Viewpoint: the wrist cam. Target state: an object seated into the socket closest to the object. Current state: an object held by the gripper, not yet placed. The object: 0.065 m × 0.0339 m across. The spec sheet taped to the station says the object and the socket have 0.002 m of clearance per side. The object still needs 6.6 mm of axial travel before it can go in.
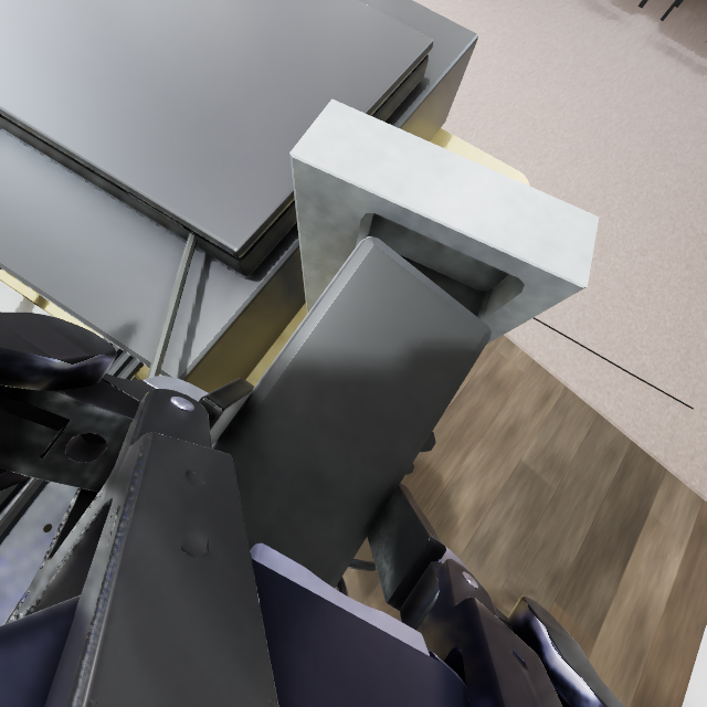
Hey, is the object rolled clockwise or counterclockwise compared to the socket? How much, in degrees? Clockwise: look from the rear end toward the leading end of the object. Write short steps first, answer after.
Across its leading end, its midline runs from (363, 246) to (473, 331)
Matched to the socket, that would run from (362, 252) to (480, 329)
So it's rolled about 11° clockwise
So: clockwise, 11 deg

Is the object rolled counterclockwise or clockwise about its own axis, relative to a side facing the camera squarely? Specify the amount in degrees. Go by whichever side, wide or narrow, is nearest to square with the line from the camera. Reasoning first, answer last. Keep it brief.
Across its leading end, its midline runs from (363, 246) to (473, 331)
Square to the camera, that would run from (362, 253) to (481, 329)
So it's rolled about 12° clockwise
So: clockwise, 12 deg

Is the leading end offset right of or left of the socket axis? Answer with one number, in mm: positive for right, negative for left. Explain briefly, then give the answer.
Leading end at (420, 290), socket at (427, 275)
Gap along the axis ≈ 6.6 mm
Pushed straight in, it lands at (425, 278)
Its miss has a component of 0.9 px left
Scale that way ≈ 2.28 px/mm
Offset = 0.9 / 2.28 = 0.4 mm
So: -0.4

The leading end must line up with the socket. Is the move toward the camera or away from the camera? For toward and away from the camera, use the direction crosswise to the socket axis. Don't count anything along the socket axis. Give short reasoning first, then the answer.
Leading end at (420, 290), socket at (427, 275)
Gap along the axis ≈ 6.6 mm
Pushed straight in, it lands at (425, 278)
Its miss has a component of 4.6 px away from the camera
Scale that way ≈ 1.5 px/mm
Offset = 4.6 / 1.5 = 3.1 mm
So: toward

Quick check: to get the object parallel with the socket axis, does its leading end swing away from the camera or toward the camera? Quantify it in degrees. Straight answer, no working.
away, 11 deg

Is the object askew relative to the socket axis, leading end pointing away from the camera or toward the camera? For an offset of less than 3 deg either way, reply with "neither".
toward

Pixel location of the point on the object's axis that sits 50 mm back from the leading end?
(356, 384)

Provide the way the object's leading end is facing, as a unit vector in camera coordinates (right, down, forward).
[0.56, -0.82, 0.11]

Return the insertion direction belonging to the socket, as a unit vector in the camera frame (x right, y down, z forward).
[0.41, -0.85, 0.32]

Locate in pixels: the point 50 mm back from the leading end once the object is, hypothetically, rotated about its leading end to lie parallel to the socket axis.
(377, 392)
